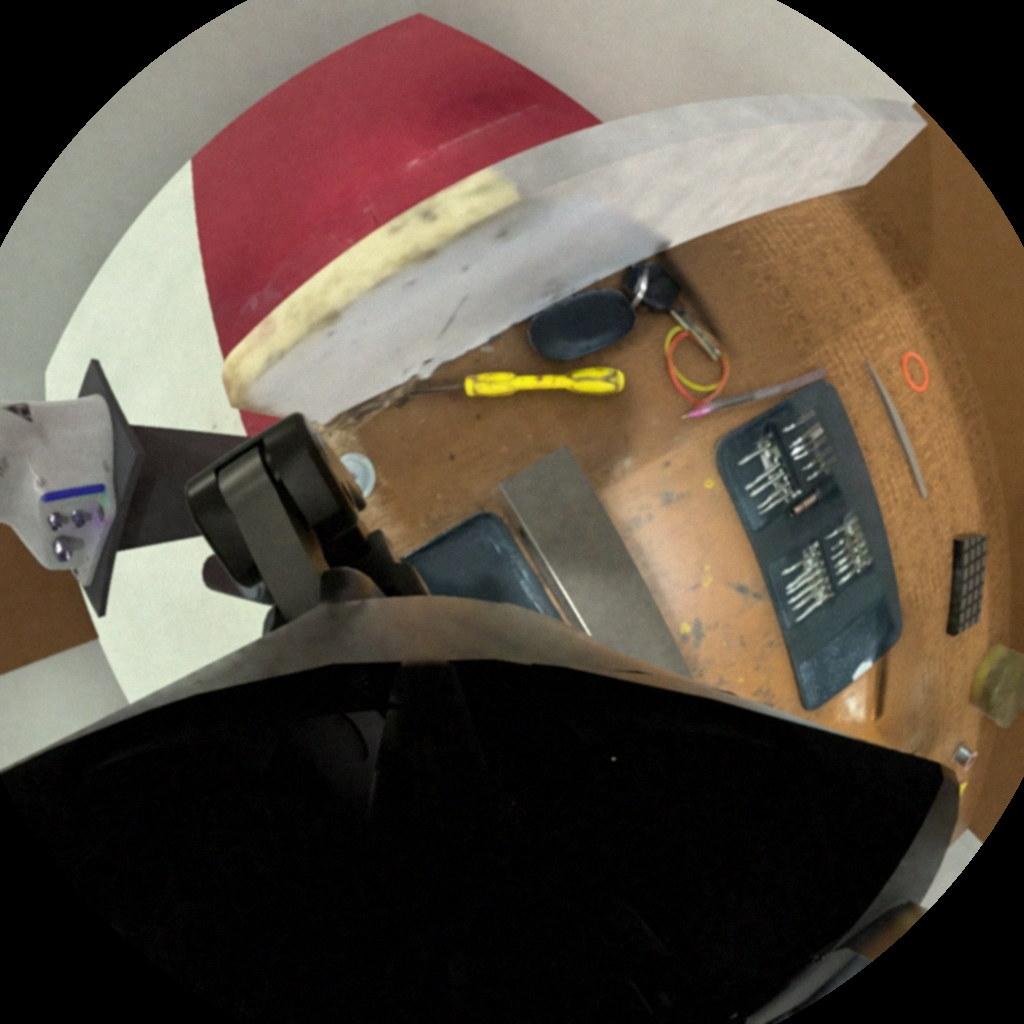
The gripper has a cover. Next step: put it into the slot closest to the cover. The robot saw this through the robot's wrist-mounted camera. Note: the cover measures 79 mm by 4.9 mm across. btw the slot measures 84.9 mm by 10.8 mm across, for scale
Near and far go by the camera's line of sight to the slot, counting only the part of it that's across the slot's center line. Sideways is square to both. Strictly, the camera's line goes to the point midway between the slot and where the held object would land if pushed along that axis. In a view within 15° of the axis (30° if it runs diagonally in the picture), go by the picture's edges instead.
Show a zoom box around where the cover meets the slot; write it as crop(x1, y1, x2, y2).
crop(300, 390, 730, 820)
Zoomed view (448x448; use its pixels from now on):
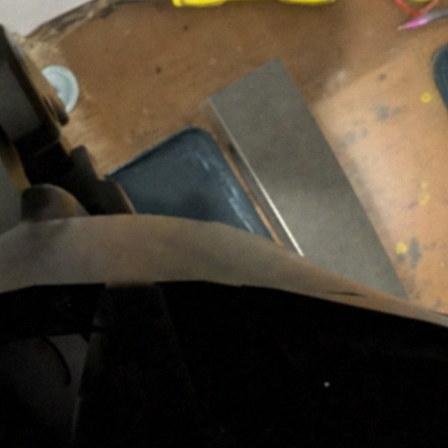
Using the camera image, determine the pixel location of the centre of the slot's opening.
(279, 230)
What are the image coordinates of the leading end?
(249, 200)
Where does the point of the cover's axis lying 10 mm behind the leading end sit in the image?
(229, 213)
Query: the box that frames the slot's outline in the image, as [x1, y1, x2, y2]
[228, 144, 330, 308]
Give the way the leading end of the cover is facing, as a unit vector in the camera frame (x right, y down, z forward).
[0.83, -0.51, 0.25]
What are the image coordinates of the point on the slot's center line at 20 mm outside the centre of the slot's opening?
(239, 257)
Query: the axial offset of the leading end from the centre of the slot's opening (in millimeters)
3.6
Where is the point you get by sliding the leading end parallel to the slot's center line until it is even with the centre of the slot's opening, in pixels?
(256, 195)
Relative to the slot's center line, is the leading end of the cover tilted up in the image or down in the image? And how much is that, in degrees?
0.1° down
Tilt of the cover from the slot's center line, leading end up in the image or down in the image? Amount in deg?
0.1° down
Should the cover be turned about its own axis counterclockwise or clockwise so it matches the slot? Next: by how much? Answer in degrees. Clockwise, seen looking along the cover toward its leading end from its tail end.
0.2° counterclockwise
